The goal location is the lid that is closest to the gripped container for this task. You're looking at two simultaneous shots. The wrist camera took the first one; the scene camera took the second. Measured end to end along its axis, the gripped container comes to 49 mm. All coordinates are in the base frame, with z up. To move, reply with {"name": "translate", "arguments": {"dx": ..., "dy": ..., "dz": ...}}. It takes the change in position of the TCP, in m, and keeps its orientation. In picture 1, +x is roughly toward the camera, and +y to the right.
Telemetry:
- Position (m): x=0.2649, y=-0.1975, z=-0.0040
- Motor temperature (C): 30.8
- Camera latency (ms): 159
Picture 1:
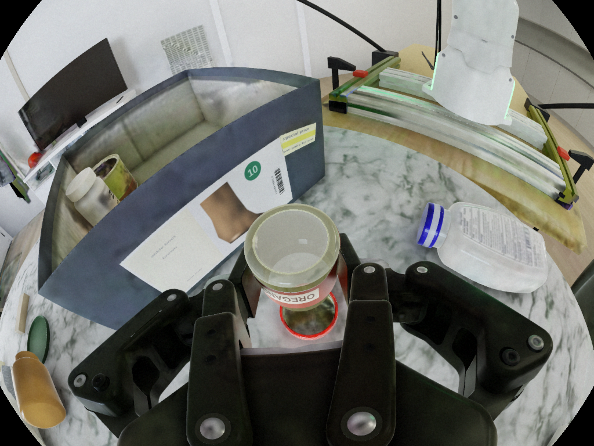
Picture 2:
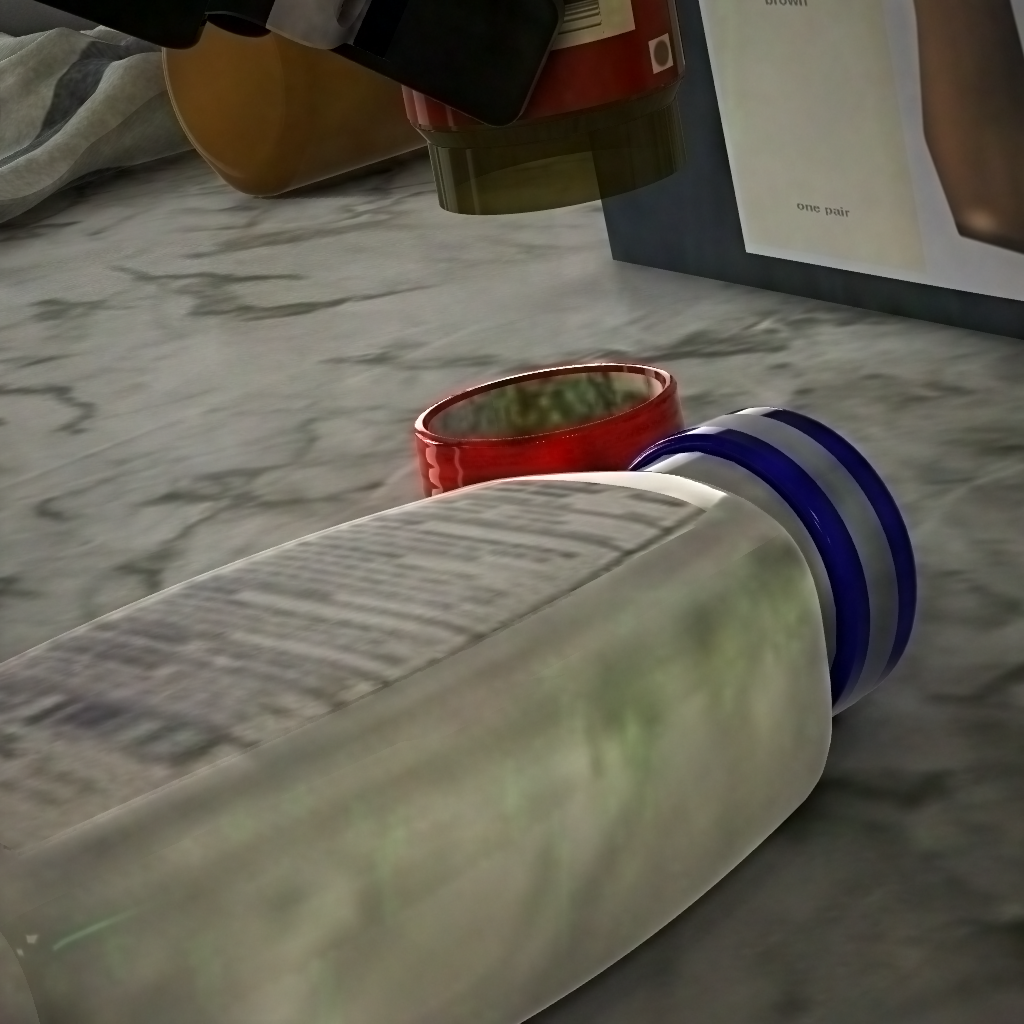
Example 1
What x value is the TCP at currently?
0.2649

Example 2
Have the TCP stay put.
{"name": "translate", "arguments": {"dx": 0.0000, "dy": 0.0000, "dz": 0.0000}}

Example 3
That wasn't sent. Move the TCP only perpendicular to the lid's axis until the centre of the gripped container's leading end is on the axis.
{"name": "translate", "arguments": {"dx": 0.0091, "dy": 0.0011, "dz": 0.0000}}
